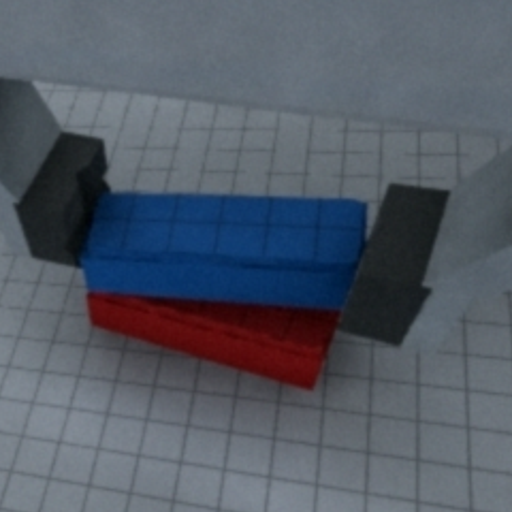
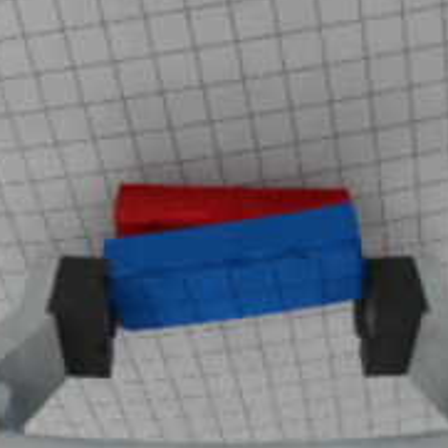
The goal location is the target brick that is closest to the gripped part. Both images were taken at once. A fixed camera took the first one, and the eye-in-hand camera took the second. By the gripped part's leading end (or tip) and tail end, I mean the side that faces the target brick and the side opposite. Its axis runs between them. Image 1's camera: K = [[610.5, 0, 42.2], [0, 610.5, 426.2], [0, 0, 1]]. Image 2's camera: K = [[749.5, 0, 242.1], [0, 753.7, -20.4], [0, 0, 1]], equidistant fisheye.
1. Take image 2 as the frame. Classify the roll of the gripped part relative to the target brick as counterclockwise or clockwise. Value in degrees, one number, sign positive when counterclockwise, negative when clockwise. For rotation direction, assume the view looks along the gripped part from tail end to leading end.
+13
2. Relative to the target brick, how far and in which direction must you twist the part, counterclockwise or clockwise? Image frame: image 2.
Twist it 13° clockwise.
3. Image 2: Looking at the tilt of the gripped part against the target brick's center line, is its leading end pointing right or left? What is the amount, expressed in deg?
0 degrees
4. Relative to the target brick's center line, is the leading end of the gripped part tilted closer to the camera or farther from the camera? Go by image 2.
Closer
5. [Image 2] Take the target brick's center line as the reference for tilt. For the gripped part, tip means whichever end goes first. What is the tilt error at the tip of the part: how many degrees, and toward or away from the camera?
4° toward the camera
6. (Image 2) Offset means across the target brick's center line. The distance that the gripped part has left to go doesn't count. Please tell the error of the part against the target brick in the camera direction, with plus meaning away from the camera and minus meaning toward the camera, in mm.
-2.8 mm
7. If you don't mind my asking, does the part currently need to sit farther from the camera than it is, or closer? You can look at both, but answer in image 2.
farther
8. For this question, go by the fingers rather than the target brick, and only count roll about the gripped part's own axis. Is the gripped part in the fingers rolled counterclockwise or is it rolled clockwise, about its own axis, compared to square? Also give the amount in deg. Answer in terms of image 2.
12 degrees counterclockwise
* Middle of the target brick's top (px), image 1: [210, 290]
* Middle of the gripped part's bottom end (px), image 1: [216, 266]
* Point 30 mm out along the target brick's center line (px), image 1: [221, 159]
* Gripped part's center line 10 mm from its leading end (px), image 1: [218, 229]
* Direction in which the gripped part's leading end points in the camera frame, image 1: [0.21, 0.41, 0.89]
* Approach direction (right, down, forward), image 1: [0.18, 0.48, 0.86]
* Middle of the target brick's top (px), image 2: [233, 251]
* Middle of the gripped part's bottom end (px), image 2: [233, 252]
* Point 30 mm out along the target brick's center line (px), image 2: [236, 360]
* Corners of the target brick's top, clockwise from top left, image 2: [116, 219], [351, 224], [343, 277], [119, 273]
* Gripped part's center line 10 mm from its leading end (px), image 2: [235, 289]
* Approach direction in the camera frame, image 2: [-0.03, -0.31, 0.95]
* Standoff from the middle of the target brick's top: 3.9 mm
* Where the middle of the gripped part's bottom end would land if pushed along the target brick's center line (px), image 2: [233, 240]
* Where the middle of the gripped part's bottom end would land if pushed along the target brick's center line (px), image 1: [215, 280]
